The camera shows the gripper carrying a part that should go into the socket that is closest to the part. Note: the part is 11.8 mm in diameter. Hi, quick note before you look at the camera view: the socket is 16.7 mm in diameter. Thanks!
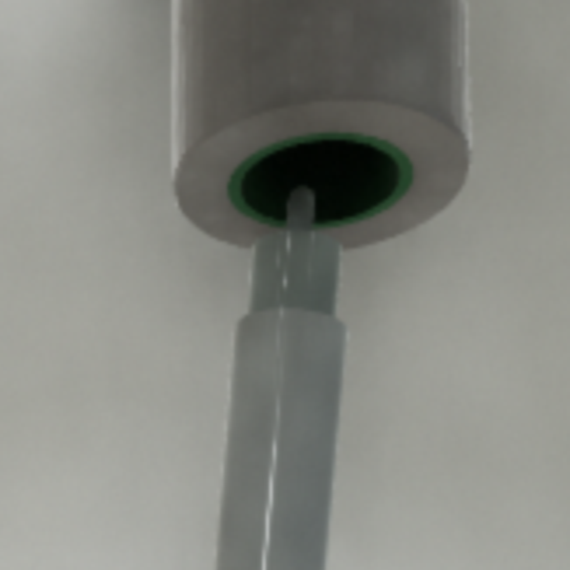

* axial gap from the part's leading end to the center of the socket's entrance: 2 mm
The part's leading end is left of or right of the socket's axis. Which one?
left
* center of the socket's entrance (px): (319,183)
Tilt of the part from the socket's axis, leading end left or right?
right
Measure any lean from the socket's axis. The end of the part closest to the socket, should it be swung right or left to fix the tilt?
It should be swung left.
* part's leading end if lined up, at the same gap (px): (319,202)
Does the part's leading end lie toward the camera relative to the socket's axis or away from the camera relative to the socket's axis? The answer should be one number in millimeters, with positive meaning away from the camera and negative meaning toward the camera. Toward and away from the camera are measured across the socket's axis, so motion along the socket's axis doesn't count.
-3
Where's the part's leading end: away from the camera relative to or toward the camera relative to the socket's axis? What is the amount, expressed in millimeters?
toward, 3 mm
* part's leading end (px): (302,187)
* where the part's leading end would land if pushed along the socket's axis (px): (302,168)
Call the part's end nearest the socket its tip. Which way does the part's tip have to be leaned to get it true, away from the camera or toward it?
Away
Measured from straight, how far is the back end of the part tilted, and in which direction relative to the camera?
4°, away from the camera
